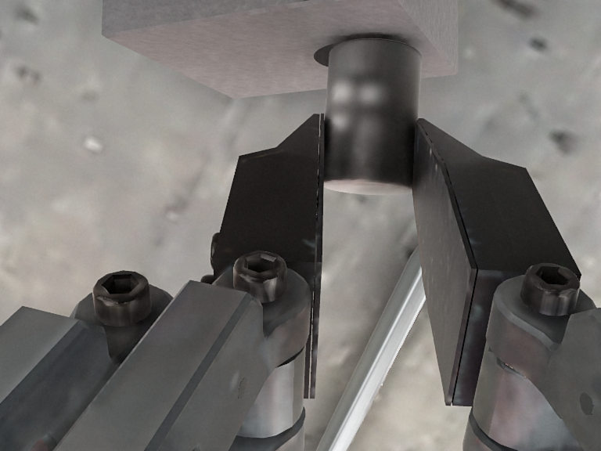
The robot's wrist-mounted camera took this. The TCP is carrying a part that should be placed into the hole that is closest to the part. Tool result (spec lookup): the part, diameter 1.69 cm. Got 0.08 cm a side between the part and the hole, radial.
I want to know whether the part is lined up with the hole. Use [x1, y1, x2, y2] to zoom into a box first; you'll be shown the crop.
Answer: [230, 0, 490, 260]
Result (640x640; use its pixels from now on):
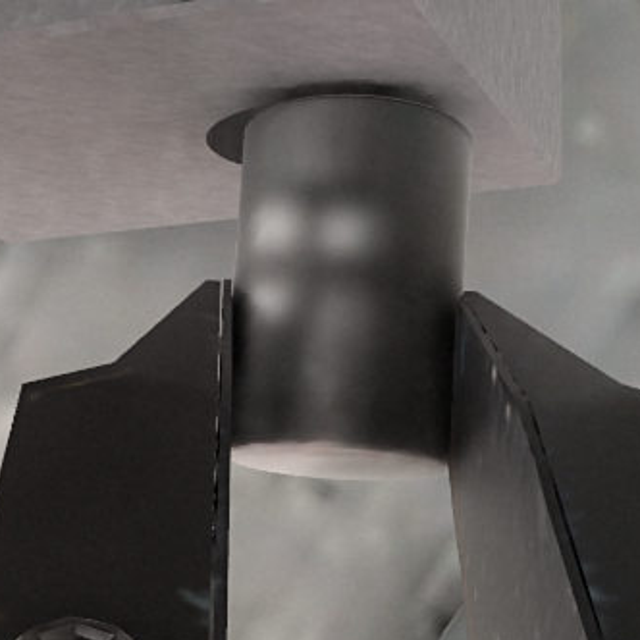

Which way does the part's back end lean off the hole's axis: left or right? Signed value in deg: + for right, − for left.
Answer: -4

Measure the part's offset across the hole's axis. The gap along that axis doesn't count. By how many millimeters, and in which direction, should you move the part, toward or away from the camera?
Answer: 5.6 mm away from the camera

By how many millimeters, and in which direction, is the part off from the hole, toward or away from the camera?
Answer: 5.6 mm toward the camera

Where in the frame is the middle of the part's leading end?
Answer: (358, 131)

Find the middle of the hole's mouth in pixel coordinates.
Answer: (325, 139)

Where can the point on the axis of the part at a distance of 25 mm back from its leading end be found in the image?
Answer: (335, 462)

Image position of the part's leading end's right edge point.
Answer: (473, 136)

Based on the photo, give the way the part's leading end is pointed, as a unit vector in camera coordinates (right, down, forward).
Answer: [0.08, -0.99, 0.08]

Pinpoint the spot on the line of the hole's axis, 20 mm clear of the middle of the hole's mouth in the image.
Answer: (323, 392)

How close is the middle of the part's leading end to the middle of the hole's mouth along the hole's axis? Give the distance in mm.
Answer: 1.2 mm

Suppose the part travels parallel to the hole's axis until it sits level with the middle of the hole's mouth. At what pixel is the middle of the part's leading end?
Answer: (358, 115)
